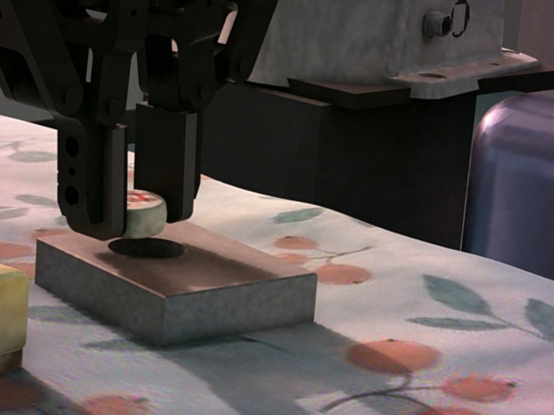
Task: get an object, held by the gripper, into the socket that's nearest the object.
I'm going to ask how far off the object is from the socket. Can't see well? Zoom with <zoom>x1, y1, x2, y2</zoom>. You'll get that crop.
<zoom>20, 80, 250, 310</zoom>
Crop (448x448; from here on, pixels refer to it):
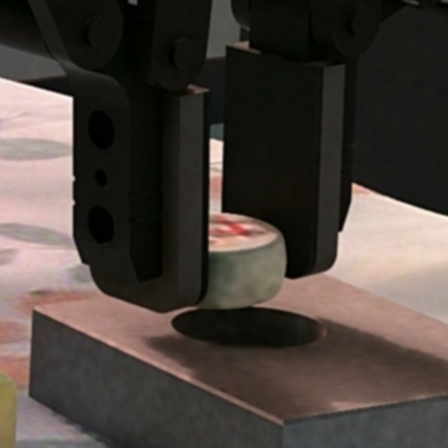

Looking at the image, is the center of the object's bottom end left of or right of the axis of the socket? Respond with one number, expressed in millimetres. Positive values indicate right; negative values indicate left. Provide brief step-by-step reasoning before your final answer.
Lower end at (210, 288), socket at (248, 326)
Gap along the axis ≈ 3.9 mm
Pushed straight in, it lands at (209, 311)
Its miss has a component of 40.2 px left
Scale that way ≈ 5.98 px/mm
Offset = 40.2 / 5.98 = 6.7 mm
=> -6.7

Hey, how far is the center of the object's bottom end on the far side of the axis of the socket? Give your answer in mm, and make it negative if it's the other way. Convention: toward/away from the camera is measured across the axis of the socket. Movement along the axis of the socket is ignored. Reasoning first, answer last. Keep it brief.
Lower end at (210, 288), socket at (248, 326)
Gap along the axis ≈ 3.9 mm
Pushed straight in, it lands at (209, 311)
Its miss has a component of 13.2 px away from the camera
Scale that way ≈ 1.59 px/mm
Offset = 13.2 / 1.59 = 8.3 mm
=> 8.3

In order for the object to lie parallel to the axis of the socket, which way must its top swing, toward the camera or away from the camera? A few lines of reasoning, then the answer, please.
Lower end at (210, 288)
10 mm back along its center line: (212, 232)
If it were straight, that would be at (214, 231)
The difference has a component of 0.8 px toward the camera
At about 1.44 px/mm, that's 0.8 / 1.44 = 0.6 mm
Its top leans asin(0.6 / 10) = 3° that way, so its lower end points away from the camera
=> away

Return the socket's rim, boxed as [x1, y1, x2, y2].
[171, 305, 326, 348]

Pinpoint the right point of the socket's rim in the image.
(326, 331)

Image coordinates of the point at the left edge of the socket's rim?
(171, 322)

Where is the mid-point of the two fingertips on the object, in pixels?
(214, 240)

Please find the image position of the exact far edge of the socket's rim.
(249, 306)

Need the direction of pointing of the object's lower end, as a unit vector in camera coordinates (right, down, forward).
[-0.06, 0.95, 0.30]
